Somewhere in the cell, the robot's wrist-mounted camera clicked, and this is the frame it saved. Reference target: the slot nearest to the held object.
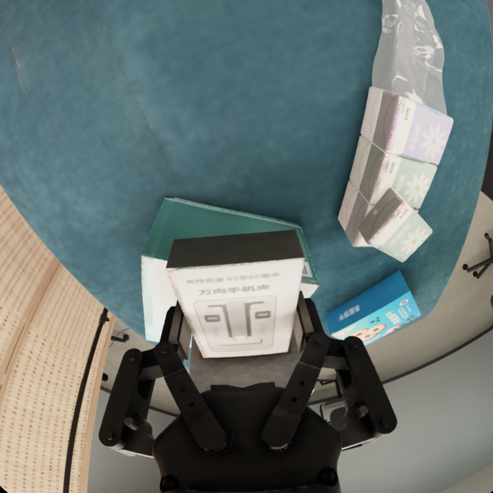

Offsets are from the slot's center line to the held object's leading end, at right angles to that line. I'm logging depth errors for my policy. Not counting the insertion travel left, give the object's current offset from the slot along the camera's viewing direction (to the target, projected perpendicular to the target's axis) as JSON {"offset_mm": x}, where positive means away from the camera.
{"offset_mm": -5}
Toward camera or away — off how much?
5 mm toward the camera.
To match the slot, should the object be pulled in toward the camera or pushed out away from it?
Pushed out
